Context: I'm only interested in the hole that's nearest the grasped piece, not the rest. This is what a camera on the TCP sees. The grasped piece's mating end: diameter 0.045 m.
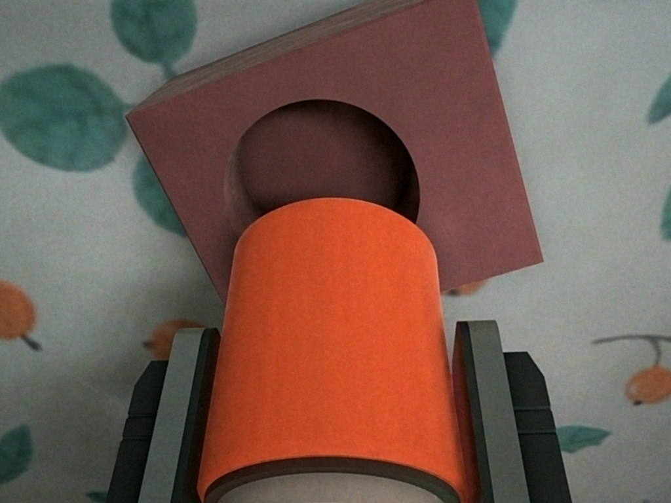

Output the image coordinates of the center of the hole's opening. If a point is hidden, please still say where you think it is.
x=322, y=199

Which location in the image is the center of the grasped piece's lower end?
x=335, y=265

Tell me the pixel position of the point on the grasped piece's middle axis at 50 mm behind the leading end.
x=329, y=500

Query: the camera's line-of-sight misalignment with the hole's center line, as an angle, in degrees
22 degrees

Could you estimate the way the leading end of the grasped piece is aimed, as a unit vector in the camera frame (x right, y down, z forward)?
[0.02, -0.78, 0.63]

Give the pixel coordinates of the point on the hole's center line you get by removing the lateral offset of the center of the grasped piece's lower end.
x=319, y=222

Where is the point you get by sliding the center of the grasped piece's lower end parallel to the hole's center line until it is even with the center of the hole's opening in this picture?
x=337, y=239

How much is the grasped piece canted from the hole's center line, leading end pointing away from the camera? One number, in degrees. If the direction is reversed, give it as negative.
-24

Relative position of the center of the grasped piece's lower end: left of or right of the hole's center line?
right

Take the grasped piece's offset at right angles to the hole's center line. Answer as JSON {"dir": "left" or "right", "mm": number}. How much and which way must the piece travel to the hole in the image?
{"dir": "left", "mm": 4.4}

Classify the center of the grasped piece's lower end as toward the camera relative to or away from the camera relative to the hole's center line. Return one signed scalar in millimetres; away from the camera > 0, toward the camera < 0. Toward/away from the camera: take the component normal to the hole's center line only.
9.9
